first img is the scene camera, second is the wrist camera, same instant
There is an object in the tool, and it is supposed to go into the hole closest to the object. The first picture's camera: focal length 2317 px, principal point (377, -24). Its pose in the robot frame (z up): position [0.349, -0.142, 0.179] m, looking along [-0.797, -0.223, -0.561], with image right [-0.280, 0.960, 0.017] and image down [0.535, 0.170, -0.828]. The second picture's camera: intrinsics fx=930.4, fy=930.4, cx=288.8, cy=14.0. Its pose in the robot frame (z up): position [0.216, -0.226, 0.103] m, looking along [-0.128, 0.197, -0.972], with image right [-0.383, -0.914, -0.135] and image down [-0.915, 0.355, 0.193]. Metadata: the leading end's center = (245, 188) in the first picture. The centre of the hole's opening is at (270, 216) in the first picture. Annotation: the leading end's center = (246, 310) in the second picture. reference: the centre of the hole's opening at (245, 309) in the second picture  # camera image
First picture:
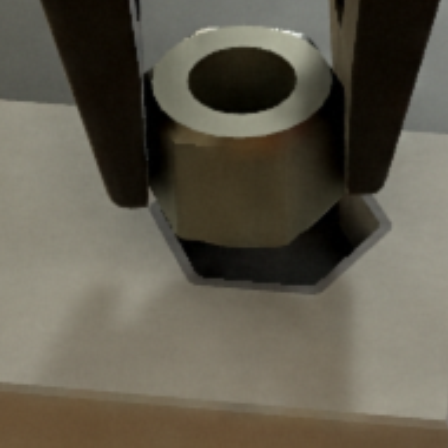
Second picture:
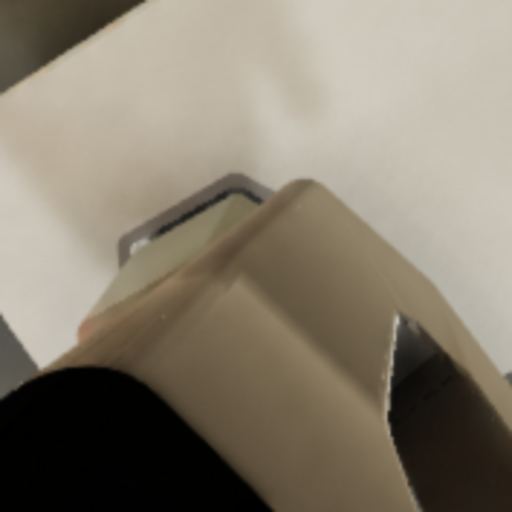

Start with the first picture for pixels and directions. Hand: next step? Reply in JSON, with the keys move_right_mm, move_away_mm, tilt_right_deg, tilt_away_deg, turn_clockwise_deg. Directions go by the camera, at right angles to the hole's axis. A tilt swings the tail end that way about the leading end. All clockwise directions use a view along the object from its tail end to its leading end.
{"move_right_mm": 2.3, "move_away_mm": 1.2, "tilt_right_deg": 1, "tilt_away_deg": 2, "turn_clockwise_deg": 0}
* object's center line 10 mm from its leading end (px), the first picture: (243, 107)
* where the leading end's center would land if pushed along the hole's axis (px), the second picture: (256, 283)
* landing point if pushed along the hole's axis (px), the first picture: (246, 225)
